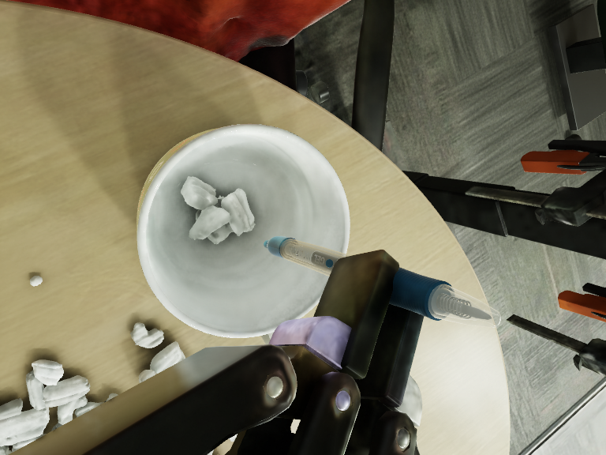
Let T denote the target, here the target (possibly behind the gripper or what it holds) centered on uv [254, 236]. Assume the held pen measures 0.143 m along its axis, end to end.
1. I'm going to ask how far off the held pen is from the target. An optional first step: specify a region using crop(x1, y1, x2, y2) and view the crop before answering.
crop(110, 30, 460, 380)
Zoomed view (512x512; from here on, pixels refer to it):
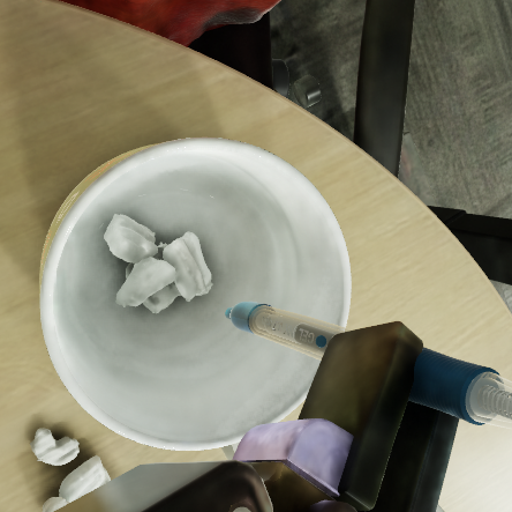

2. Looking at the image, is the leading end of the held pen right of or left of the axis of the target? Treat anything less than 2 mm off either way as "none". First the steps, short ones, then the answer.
Leading end at (229, 312), target at (211, 301)
Gap along the axis ≈ 13.7 mm
Pushed straight in, it lands at (218, 304)
Its miss has a component of 7.3 px right
Scale that way ≈ 2.58 px/mm
Offset = 7.3 / 2.58 = 2.8 mm
Answer: right

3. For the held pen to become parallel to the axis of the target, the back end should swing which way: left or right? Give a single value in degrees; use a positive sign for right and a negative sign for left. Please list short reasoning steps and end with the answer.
Leading end at (229, 312)
50 mm back along its center line: (292, 334)
If it were straight, that would be at (282, 352)
The difference has a component of 10.0 px right
At about 3.26 px/mm, that's 10.0 / 3.26 = 3.1 mm
Its back end leans asin(3.1 / 50) = 4° that way, so its leading end points left
Answer: -4

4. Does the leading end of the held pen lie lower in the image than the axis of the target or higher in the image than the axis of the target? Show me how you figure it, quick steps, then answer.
Leading end at (229, 312), target at (211, 301)
Gap along the axis ≈ 13.7 mm
Pushed straight in, it lands at (218, 304)
Its miss has a component of 3.5 px down in the image
Scale that way ≈ 2.6 px/mm
Offset = 3.5 / 2.6 = 1.3 mm
Answer: lower

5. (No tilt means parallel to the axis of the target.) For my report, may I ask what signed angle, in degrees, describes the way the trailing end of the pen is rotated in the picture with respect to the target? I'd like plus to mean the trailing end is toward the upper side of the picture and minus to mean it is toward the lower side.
+6°

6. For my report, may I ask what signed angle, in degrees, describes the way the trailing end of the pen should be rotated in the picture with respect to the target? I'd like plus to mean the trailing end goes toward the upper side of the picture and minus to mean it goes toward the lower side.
-6°
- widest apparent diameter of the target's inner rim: 303 px
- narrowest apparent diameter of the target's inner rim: 284 px
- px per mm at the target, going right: 2.6
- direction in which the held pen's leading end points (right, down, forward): [-0.43, -0.09, 0.90]
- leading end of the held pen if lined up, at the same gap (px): (222, 310)
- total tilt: 7°
